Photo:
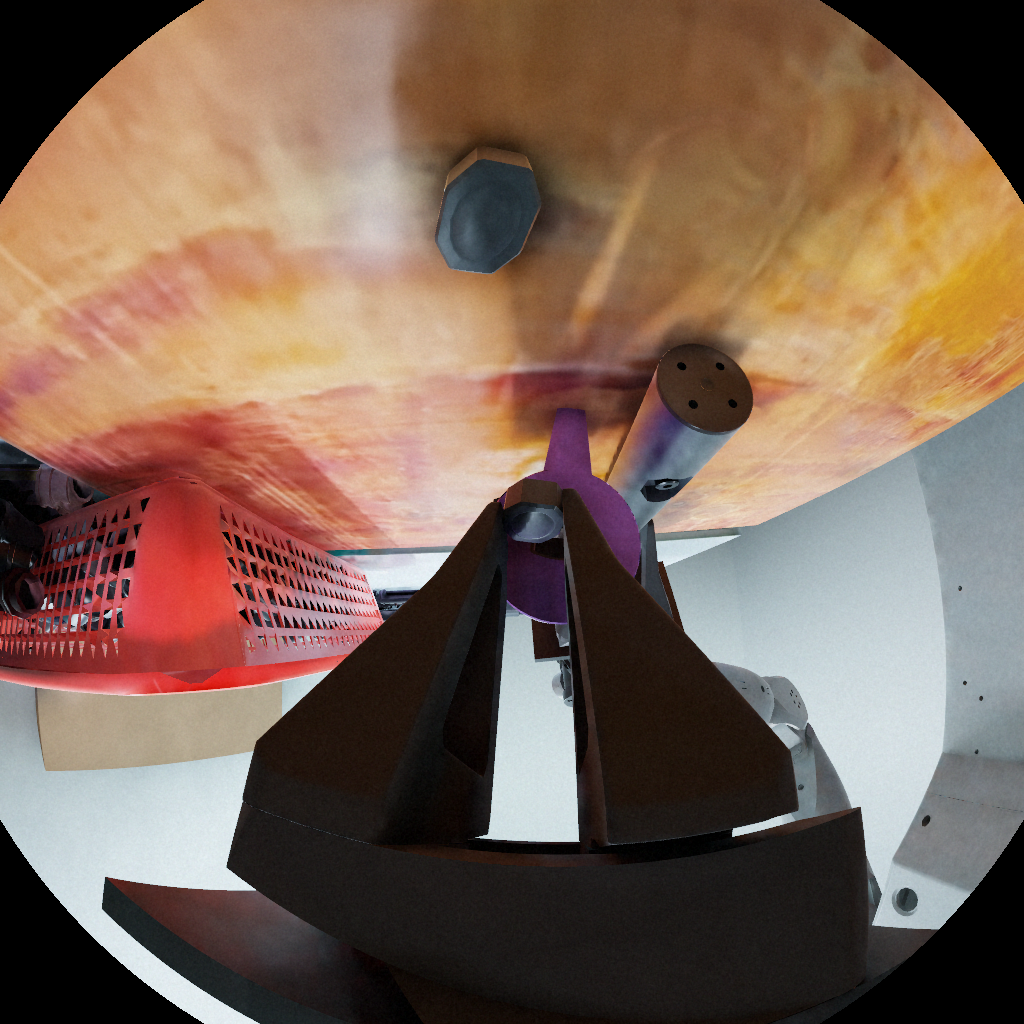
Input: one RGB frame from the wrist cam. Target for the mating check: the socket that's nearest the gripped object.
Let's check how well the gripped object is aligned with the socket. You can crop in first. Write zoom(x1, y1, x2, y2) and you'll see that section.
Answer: zoom(390, 410, 620, 640)
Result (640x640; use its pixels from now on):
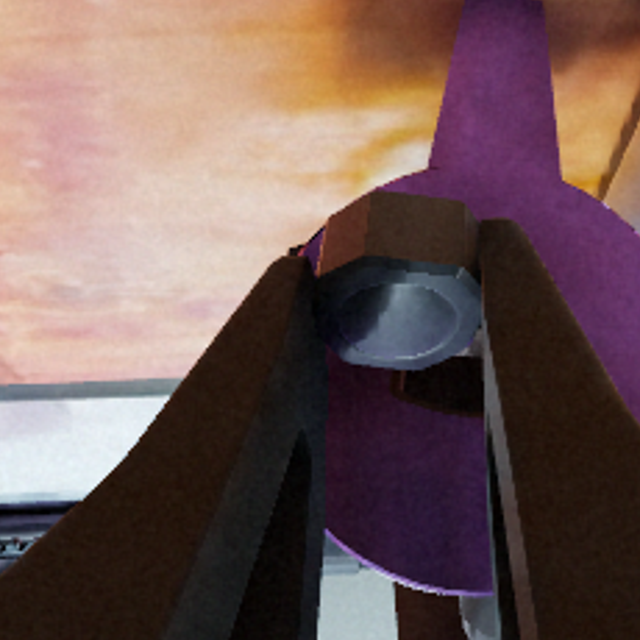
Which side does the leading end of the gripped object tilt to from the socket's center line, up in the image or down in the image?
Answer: down
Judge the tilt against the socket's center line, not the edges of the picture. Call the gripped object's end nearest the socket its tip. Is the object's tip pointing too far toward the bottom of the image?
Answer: Yes
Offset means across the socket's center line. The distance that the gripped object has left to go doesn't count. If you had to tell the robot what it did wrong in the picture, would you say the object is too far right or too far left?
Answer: I'd say it's too far left.
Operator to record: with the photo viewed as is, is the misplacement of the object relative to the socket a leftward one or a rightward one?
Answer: Leftward
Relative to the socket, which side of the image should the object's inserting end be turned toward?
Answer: Right
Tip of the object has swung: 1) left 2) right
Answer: 1
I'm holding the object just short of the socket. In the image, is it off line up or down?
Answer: up
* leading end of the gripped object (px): (383, 337)
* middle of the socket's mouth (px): (481, 371)
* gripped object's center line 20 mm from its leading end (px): (413, 242)
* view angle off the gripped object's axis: 23°
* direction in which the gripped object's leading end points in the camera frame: [-0.08, 0.42, 0.90]
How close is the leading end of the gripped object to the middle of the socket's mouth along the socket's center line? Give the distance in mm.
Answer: Unclear from nearly end-on: roughly 0 to 12 mm. A side view would help.
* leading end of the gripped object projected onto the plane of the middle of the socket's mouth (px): (384, 346)
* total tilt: 13°
